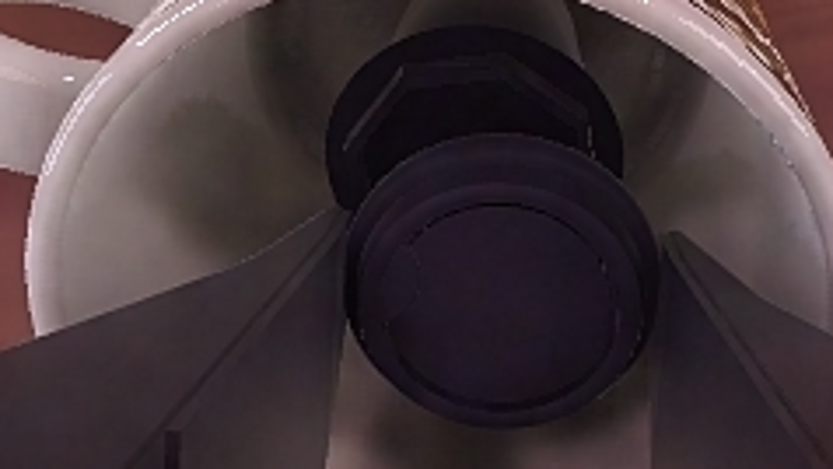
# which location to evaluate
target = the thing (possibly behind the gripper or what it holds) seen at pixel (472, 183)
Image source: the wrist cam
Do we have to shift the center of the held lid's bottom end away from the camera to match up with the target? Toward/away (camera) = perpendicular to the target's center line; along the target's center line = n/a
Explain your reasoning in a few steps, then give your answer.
Leading end at [501, 280], target at [472, 183]
Gap along the axis ≈ 10.0 mm
Pushed straight on, it lands at [504, 232]
Its miss has a component of 46.0 px away from the camera
Scale that way ≈ 7.24 px/mm
Offset = 46.0 / 7.24 = 6.4 mm
=> no
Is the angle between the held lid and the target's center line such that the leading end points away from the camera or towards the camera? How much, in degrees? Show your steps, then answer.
Leading end at [501, 280]
10 mm back along its center line: [498, 325]
If it were straight, that would be at [497, 333]
The difference has a component of 7.7 px towards the camera
At about 7.58 px/mm, that's 7.7 / 7.58 = 1.0 mm
Its tail end leans asin(1.0 / 10) = 6° that way, so its leading end points away from the camera
=> 6 deg away
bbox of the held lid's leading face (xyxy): [342, 132, 662, 413]
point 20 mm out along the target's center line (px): [460, 280]
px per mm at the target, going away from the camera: 7.4
